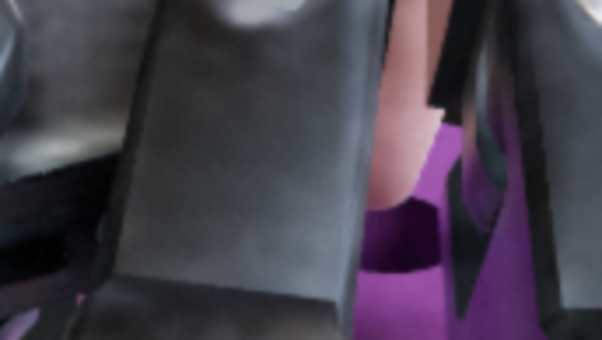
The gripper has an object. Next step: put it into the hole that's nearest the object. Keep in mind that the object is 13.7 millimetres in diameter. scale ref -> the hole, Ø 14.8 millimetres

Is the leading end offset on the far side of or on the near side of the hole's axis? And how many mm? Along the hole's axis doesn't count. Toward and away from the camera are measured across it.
0.1 mm to the far side
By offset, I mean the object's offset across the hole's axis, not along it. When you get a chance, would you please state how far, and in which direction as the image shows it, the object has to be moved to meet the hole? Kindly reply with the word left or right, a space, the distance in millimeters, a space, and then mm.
right 1.6 mm
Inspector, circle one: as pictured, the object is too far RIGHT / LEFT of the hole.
Left
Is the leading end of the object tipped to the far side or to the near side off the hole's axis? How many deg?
1° to the far side
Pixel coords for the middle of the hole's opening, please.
(376, 229)
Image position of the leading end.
(360, 198)
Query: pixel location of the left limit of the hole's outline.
(289, 219)
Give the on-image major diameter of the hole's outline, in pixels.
173
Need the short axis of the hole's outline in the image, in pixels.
82
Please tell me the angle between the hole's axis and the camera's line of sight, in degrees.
62
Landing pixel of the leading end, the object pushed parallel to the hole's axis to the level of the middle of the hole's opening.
(357, 226)
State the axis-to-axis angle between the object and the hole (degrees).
1
